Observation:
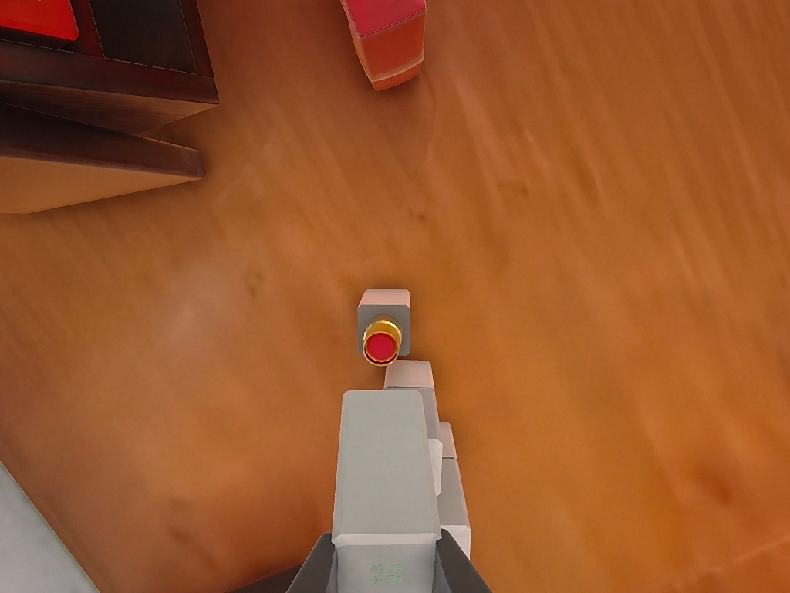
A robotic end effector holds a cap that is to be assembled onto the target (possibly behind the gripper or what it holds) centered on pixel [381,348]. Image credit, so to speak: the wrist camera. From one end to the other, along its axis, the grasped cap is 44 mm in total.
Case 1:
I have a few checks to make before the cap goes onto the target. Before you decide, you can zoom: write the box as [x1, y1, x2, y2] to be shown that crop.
[180, 213, 560, 593]
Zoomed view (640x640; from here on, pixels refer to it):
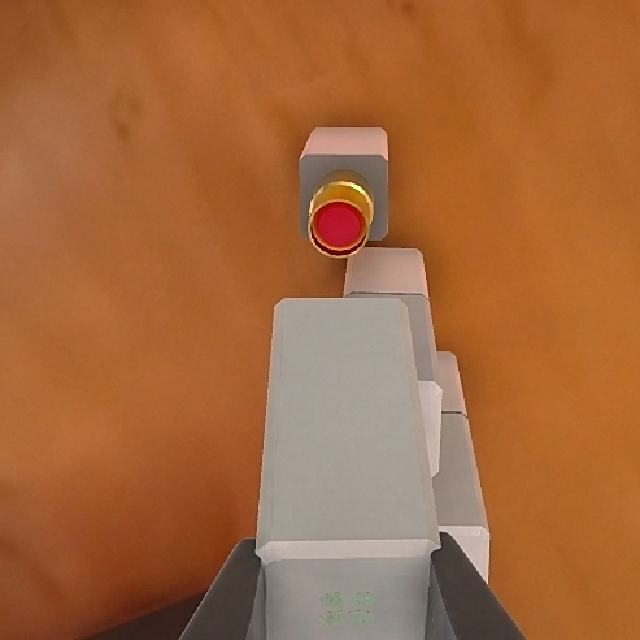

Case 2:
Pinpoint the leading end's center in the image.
[339, 348]

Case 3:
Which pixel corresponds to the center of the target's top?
[338, 228]

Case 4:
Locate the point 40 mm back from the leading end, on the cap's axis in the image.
[346, 577]

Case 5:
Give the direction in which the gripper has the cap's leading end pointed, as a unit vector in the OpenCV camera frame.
[-0.04, -0.48, 0.88]

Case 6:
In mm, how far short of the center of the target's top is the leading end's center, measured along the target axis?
40.3 mm

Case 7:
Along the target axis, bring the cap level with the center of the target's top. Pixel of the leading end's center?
[349, 262]

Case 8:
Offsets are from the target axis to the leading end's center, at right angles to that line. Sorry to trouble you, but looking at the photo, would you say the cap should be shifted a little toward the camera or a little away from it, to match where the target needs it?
toward

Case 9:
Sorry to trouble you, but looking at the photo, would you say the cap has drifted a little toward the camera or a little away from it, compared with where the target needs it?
away

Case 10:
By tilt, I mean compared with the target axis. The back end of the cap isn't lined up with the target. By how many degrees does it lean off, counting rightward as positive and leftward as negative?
+6°

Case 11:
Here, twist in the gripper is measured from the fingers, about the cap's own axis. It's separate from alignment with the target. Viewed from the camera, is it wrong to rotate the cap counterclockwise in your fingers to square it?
No

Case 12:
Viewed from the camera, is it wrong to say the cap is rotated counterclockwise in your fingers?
Yes

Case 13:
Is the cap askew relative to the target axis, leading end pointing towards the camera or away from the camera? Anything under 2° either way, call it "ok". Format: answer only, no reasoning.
Towards

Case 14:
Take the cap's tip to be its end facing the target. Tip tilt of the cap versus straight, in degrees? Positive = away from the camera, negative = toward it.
-16°
